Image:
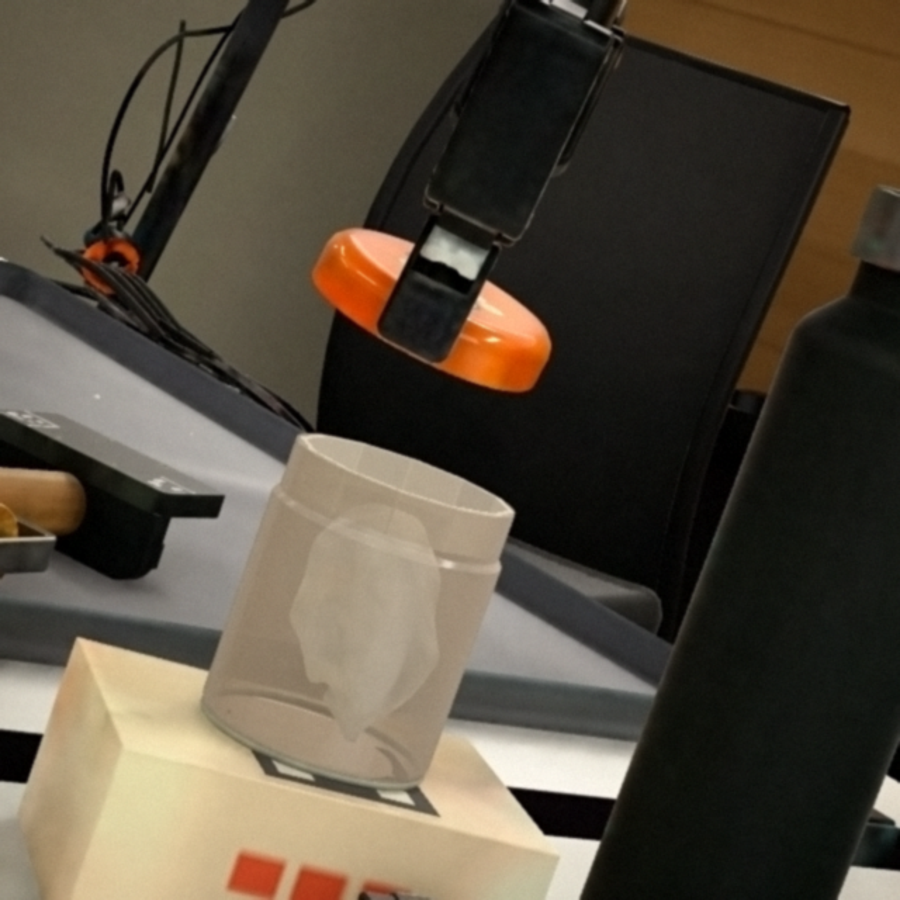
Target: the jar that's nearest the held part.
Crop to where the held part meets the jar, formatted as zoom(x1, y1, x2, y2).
zoom(170, 200, 650, 680)
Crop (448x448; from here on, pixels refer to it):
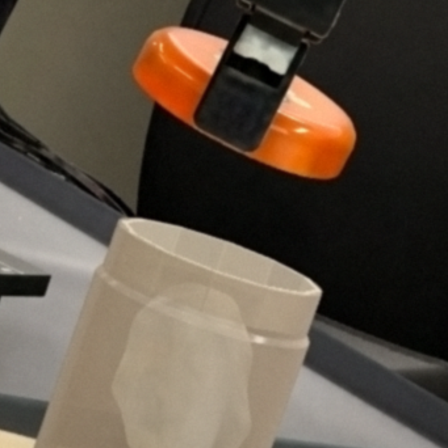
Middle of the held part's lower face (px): (236, 120)
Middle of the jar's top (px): (221, 255)
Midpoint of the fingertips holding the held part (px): (224, 134)
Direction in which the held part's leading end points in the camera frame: [-0.45, 0.85, 0.26]
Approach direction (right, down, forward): [-0.33, 0.93, 0.14]
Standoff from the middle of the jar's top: 40.6 mm
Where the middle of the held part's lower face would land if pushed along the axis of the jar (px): (193, 242)
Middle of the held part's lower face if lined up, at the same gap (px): (265, 133)
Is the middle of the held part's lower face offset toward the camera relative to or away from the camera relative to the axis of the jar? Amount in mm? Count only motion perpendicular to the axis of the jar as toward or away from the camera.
Can't tell exactly from this view: probably between 3.0 mm toward and 9.0 mm away. A closer look or another angle would help.
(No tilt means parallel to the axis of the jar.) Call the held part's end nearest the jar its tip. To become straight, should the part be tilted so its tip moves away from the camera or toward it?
It should be tilted so its tip moves toward the camera.
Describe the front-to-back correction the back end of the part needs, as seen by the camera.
Leaning away from the camera
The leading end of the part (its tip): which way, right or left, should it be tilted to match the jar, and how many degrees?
Right, 8°
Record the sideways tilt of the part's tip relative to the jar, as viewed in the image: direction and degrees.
Left, 8°
